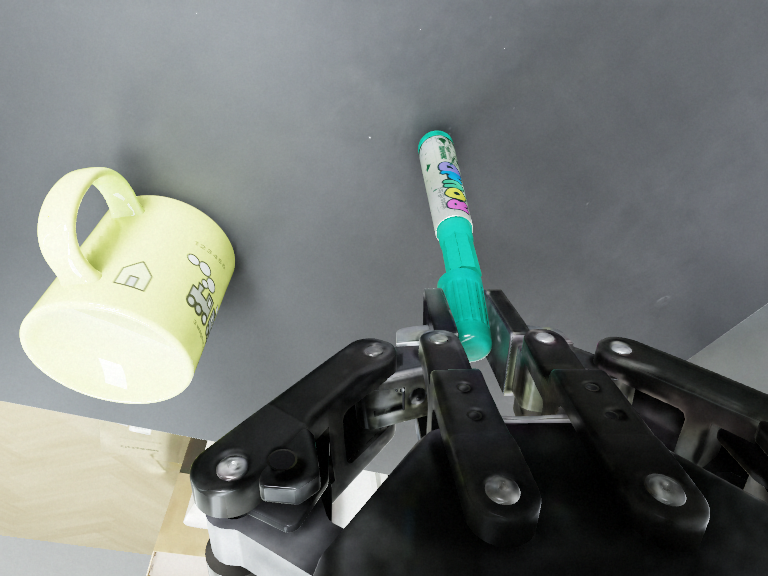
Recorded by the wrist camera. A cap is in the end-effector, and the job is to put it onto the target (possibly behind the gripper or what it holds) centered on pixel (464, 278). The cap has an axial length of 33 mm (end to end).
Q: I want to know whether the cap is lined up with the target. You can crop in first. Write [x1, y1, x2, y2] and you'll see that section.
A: [380, 240, 520, 380]
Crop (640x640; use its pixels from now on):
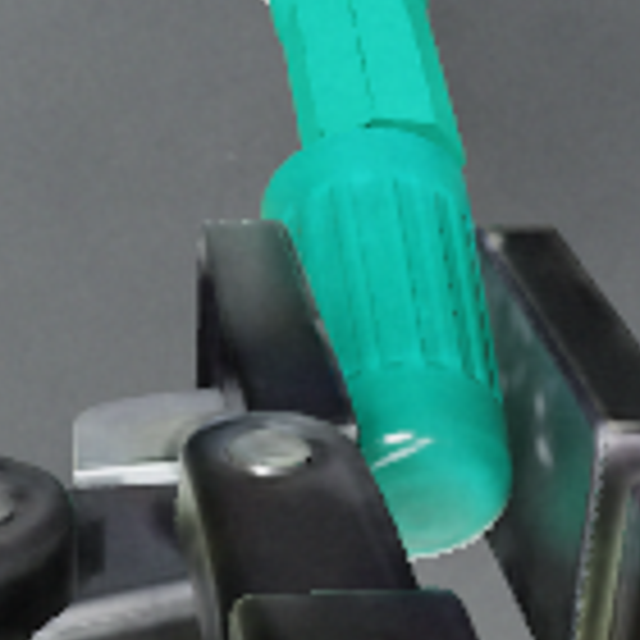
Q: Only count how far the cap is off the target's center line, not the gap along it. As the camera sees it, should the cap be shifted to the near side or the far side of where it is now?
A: the near side
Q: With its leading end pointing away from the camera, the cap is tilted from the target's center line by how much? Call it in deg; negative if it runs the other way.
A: -1
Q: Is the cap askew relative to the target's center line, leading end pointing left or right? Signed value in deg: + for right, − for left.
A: +1
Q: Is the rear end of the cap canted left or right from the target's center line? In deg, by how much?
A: 1° left
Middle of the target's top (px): (387, 175)
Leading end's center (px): (361, 203)
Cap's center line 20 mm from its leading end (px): (391, 380)
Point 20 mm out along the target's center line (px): (426, 347)
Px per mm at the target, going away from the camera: 8.8
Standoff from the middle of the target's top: 1.2 mm
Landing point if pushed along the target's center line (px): (359, 194)
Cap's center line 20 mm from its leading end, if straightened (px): (397, 377)
